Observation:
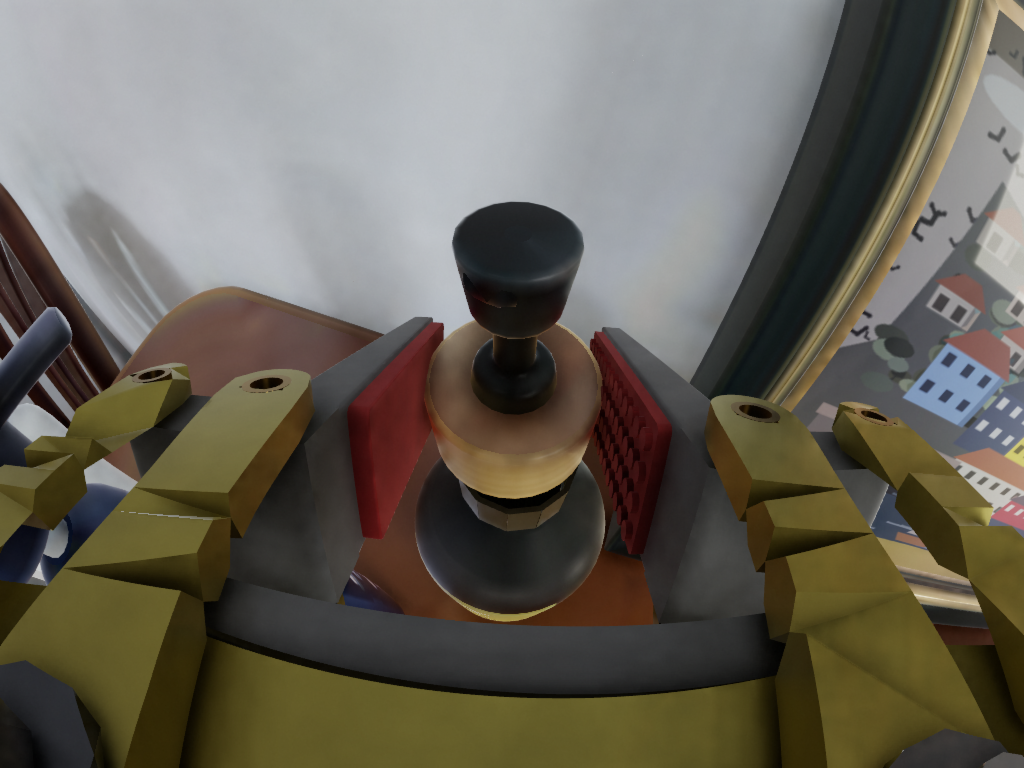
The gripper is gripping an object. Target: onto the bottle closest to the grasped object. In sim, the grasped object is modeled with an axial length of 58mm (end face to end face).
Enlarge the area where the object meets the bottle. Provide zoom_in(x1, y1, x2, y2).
zoom_in(270, 160, 700, 590)
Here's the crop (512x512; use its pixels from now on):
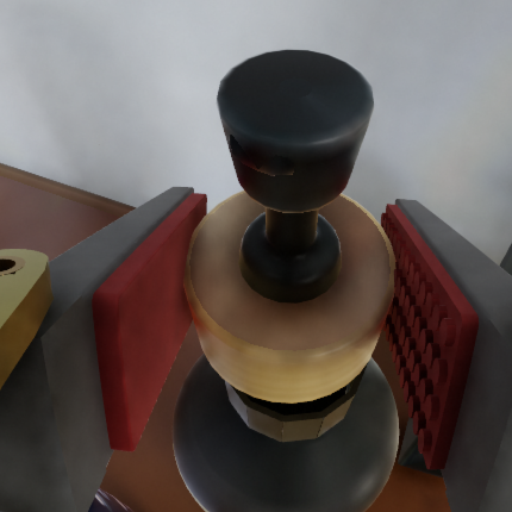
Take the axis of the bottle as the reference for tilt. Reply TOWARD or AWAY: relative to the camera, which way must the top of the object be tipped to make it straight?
TOWARD
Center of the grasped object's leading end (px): (288, 319)
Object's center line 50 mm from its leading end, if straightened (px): (301, 144)
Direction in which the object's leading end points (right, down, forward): [-0.02, 0.55, 0.83]
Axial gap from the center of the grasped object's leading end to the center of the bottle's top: 0.6 cm
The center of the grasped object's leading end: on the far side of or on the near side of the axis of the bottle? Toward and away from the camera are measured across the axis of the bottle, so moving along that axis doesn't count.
Far side
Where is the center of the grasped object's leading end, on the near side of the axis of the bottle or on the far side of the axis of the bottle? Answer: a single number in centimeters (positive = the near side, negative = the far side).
-0.4
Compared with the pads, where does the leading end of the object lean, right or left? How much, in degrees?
0 degrees
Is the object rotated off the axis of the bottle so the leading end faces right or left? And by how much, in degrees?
Right, 1 degree
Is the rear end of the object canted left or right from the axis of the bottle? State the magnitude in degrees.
Left, 1 degree
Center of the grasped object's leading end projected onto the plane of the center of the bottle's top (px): (287, 332)
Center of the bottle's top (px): (294, 350)
